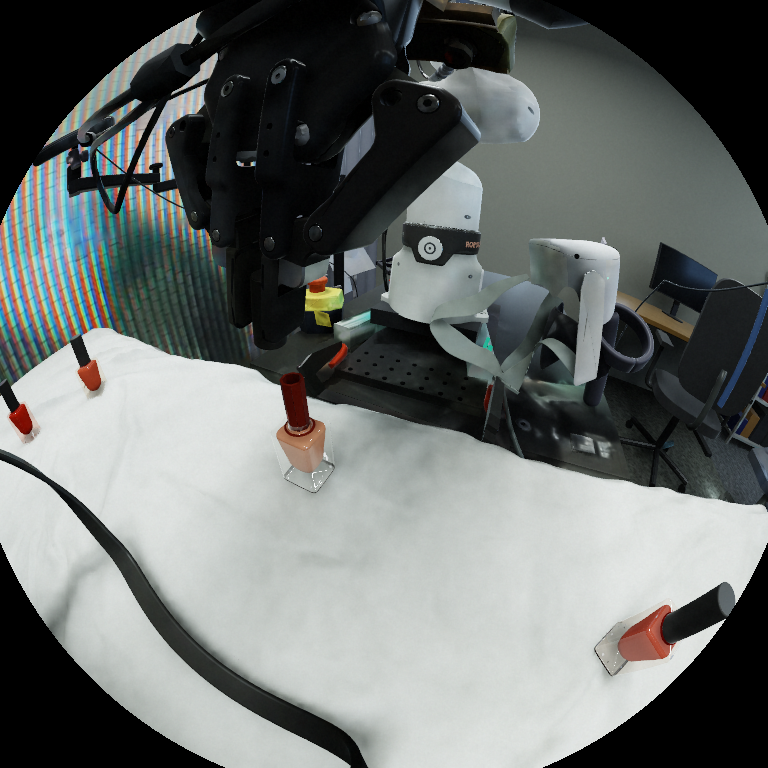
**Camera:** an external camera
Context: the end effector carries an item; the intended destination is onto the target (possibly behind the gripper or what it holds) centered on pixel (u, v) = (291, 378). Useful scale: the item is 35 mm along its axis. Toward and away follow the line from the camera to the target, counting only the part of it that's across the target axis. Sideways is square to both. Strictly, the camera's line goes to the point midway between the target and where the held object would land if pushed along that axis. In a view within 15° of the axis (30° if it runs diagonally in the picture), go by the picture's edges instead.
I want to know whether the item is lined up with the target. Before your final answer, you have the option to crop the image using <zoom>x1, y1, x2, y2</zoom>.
<zoom>230, 300, 330, 400</zoom>
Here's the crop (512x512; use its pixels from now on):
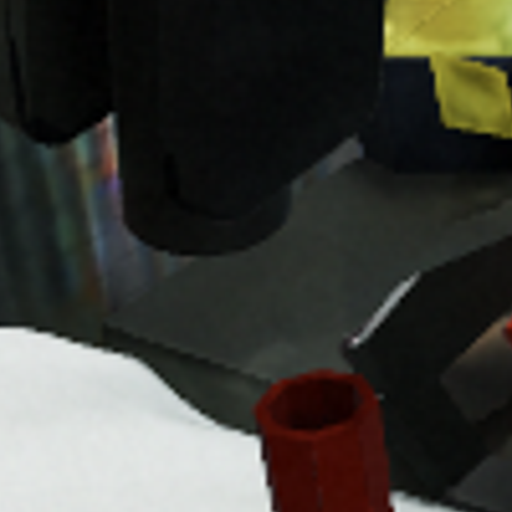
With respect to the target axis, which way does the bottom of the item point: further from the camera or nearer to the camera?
Further
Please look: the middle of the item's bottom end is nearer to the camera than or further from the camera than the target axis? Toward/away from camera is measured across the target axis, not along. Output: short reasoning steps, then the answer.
Bottom at (206,206), target at (315,403)
Gap along the axis ≈ 19.4 mm
Pushed straight on, it lands at (235,376)
Its miss has a component of 41.4 px further from the camera
Scale that way ≈ 5.28 px/mm
Offset = 41.4 / 5.28 = 7.8 mm
So: Further
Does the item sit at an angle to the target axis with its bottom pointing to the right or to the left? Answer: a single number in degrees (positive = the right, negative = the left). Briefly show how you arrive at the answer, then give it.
Bottom at (206,206)
10 mm back along its center line: (203,117)
If it were straight, that would be at (192,110)
The difference has a component of 10.4 px to the right
At about 10.63 px/mm, that's 10.4 / 10.63 = 1.0 mm
Its upper end leans asin(1.0 / 10) = 6° that way, so its bottom points to the left
So: -6
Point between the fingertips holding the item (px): (188,119)
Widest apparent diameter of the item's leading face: 171 px
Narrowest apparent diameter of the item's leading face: 99 px
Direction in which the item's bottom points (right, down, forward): [-0.20, 0.72, 0.66]
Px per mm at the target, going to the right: 10.0
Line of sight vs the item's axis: 55°
